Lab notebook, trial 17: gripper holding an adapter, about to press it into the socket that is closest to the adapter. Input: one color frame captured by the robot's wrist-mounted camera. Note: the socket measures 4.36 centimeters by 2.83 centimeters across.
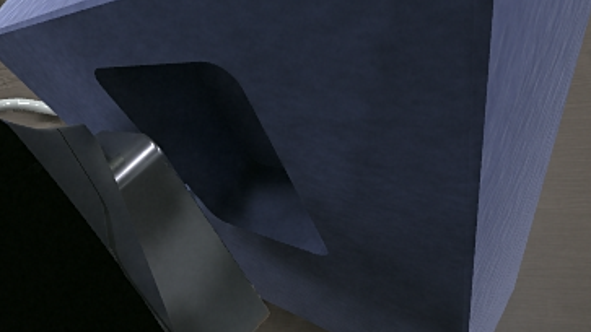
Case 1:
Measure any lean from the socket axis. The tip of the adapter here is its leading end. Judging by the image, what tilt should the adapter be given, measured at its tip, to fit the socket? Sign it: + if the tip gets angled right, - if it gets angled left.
-14°
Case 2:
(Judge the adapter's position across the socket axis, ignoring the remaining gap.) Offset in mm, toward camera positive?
-11.6 mm
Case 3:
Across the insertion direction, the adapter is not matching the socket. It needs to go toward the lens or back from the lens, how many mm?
Toward the lens, 11.6 mm.
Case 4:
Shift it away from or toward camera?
Toward
